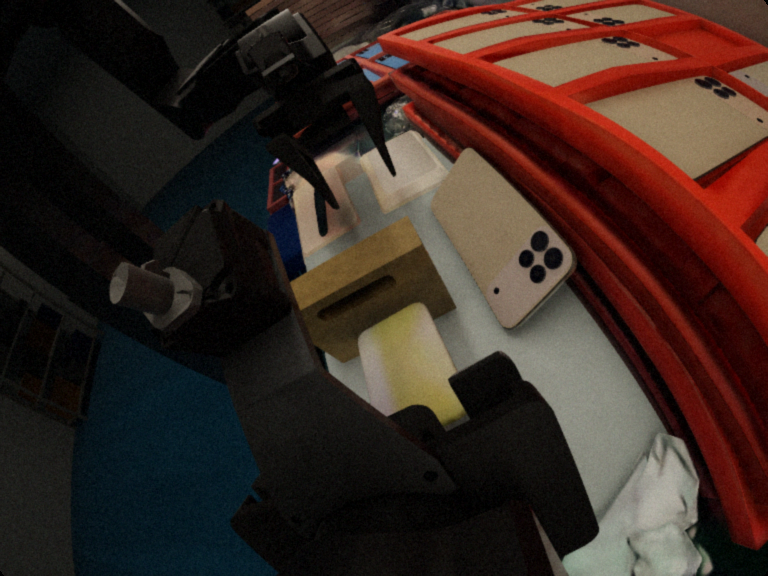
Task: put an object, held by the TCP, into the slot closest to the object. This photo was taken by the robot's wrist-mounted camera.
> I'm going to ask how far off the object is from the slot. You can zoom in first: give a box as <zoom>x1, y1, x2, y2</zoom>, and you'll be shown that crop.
<zoom>250, 240, 510, 500</zoom>
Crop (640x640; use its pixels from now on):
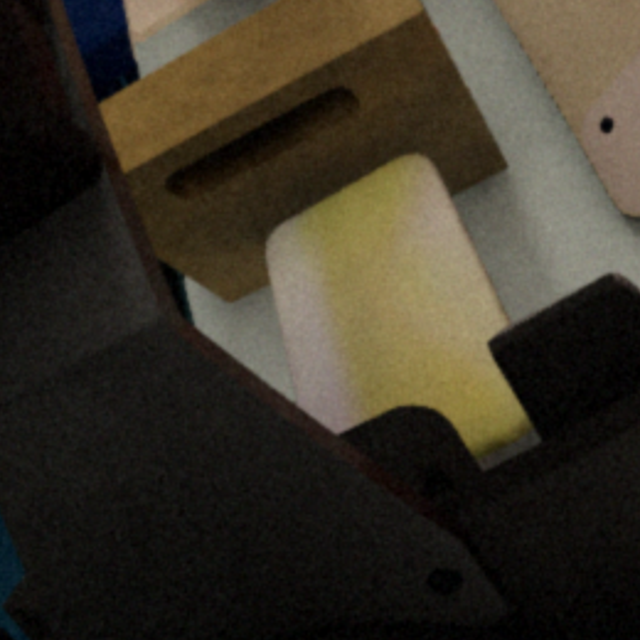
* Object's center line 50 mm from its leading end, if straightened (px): (396, 350)
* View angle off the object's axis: 44 deg
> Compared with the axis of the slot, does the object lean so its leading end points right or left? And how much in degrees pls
Right, 1 deg
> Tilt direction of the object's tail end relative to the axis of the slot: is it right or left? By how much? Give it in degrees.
Left, 1 deg
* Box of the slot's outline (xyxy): [163, 86, 359, 199]
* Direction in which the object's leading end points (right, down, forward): [-0.21, -0.58, 0.79]
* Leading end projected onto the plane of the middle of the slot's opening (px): (333, 163)
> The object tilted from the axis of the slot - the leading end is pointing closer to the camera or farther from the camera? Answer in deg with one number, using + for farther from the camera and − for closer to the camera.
12
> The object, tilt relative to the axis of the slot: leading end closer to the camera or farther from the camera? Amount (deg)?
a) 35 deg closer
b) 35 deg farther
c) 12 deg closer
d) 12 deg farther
d
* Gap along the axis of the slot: 12 mm
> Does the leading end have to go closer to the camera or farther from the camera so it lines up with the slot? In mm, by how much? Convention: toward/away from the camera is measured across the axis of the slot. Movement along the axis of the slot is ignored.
Closer, 18 mm
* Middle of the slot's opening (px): (260, 145)
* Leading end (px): (344, 195)
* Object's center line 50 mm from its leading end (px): (389, 330)
